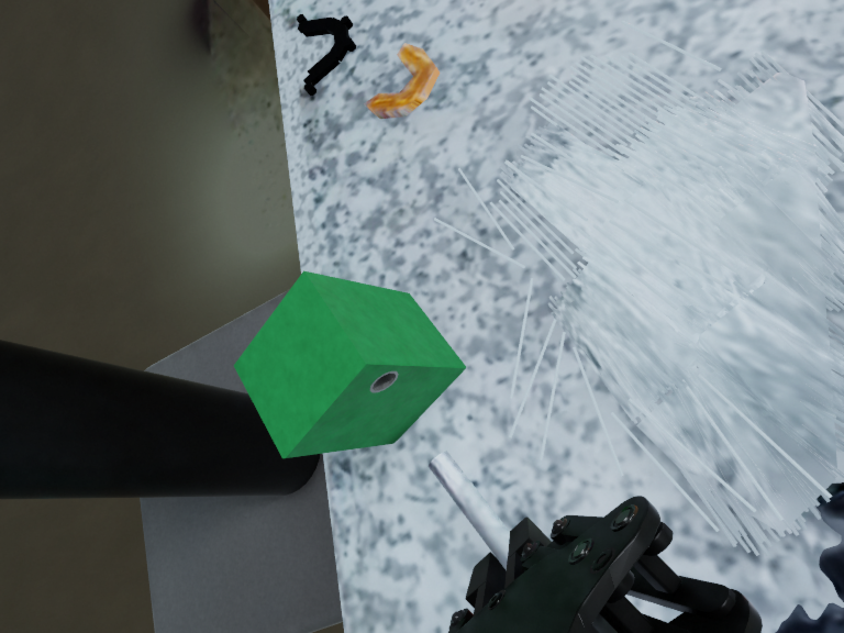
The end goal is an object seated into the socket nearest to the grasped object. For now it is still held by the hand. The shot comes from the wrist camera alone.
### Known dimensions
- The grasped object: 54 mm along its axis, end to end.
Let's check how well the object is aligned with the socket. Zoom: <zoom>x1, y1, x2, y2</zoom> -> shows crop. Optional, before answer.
<zoom>260, 350, 500, 590</zoom>
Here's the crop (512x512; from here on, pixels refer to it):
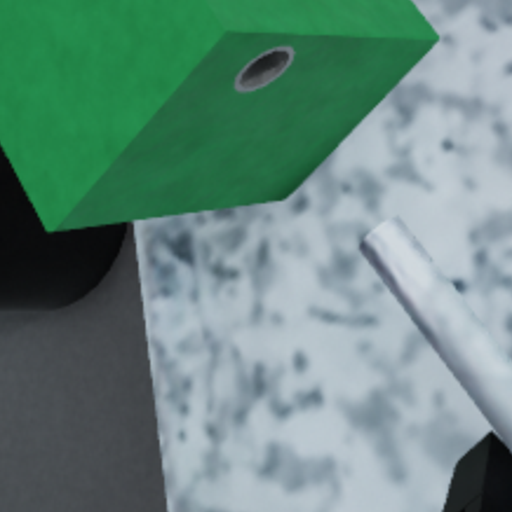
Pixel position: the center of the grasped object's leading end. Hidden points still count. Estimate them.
(379, 233)
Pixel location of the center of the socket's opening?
(264, 69)
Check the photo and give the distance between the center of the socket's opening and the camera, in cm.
19.8 cm
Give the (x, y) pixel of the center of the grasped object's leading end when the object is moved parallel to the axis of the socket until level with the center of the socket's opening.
(273, 77)
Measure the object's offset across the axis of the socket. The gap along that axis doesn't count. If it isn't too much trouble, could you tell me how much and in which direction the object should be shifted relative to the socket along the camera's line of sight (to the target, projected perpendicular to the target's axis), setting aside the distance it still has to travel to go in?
4.5 mm toward the camera
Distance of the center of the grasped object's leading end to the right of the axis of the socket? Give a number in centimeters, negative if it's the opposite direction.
0.04
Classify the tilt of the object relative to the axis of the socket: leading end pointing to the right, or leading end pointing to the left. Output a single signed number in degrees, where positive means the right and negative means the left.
-3
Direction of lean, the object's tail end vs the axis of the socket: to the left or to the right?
Right
